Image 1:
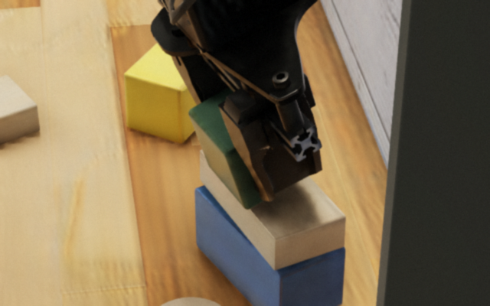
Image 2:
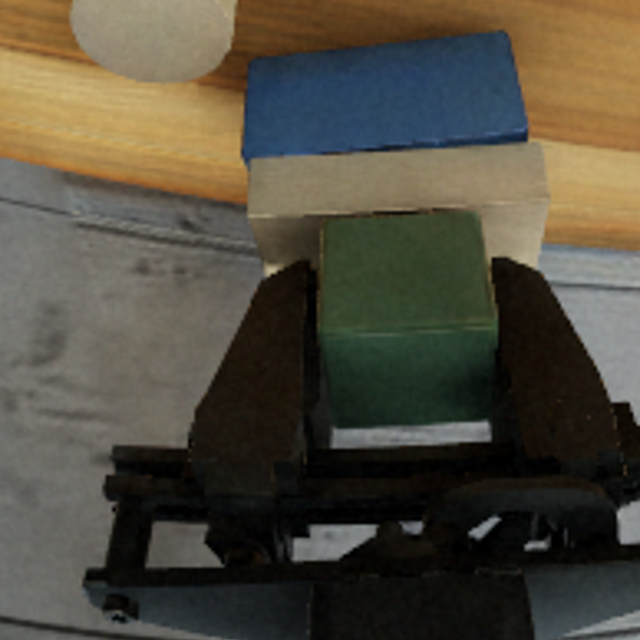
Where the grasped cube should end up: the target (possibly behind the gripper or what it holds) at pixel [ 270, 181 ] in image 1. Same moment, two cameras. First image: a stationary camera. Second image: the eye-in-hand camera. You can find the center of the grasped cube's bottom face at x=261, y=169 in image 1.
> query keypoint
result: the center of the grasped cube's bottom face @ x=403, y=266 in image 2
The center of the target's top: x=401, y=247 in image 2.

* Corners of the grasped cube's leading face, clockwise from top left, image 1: x=208, y=167, x=274, y=127, x=315, y=171, x=247, y=212
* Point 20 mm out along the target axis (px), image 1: x=271, y=137
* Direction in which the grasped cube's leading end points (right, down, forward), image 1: [0.26, 0.68, 0.68]
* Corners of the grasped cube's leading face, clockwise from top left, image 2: x=321, y=215, x=479, y=206, x=478, y=311, x=335, y=319
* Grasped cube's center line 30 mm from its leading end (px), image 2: x=410, y=381
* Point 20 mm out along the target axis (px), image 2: x=406, y=333
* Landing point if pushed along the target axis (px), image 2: x=402, y=238
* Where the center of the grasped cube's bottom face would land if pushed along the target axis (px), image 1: x=261, y=183
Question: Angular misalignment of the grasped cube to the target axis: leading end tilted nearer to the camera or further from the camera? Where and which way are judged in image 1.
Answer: Further
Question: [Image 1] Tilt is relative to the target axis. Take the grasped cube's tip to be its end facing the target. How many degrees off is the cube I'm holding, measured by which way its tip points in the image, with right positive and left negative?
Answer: 15.2°
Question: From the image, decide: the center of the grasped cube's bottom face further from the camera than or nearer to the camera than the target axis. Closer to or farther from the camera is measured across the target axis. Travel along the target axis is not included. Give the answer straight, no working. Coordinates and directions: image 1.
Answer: Nearer
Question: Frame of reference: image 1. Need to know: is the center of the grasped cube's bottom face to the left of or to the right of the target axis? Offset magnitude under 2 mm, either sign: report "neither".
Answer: Left
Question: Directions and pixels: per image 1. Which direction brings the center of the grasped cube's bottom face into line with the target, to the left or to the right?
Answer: Right
